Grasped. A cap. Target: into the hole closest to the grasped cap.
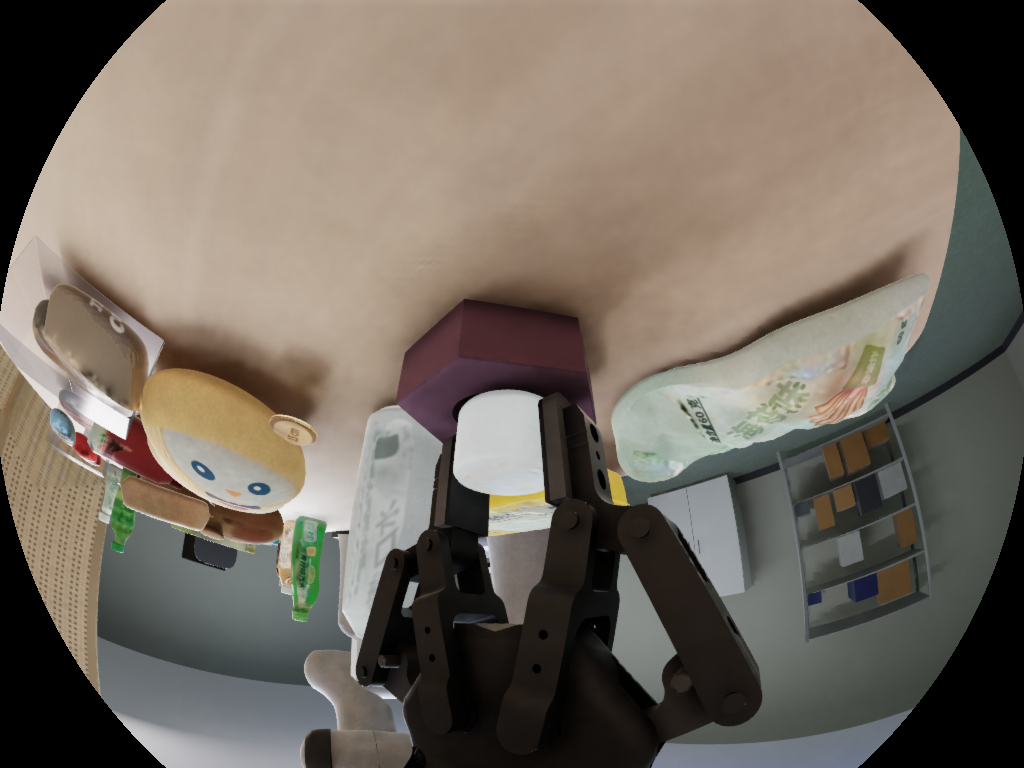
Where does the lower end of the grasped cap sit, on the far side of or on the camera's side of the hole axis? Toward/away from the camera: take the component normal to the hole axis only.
Camera's side
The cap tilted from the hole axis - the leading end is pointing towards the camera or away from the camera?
Away
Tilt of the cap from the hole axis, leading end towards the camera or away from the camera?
Away
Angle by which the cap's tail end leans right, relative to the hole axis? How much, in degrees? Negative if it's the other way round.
-1
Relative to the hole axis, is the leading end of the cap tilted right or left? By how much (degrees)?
Right, 1°
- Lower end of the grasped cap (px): (508, 417)
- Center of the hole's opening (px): (500, 416)
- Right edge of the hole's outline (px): (549, 416)
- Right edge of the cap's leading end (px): (558, 418)
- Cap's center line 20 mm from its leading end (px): (508, 466)
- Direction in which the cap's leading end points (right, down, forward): [0.01, -0.80, 0.60]
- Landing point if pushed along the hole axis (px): (508, 409)
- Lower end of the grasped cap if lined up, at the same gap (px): (500, 424)
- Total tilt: 5°
